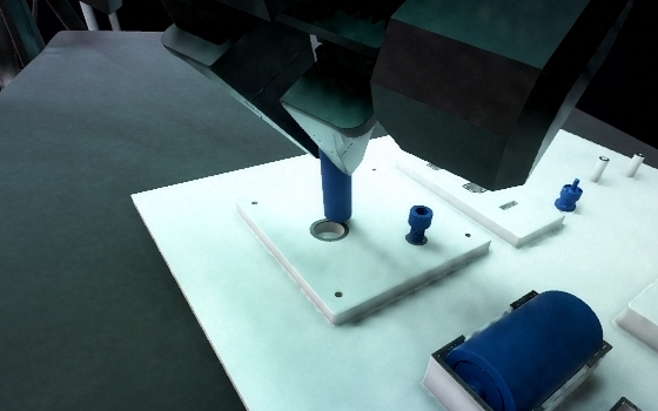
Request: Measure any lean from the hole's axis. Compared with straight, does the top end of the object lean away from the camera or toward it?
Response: toward
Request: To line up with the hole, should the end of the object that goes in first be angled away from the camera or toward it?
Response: toward
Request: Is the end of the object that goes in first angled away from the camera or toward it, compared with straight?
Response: away
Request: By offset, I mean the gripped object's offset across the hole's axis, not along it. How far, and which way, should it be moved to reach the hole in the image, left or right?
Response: 4.6 mm left
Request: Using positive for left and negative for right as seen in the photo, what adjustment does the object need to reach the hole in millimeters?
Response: +4.6 mm
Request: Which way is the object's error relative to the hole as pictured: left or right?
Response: Right
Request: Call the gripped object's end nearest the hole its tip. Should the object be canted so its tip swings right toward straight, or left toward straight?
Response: Left
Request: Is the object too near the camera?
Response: No
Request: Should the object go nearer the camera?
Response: Yes
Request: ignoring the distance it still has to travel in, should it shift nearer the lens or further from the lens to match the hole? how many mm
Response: nearer the lens, 9.9 mm
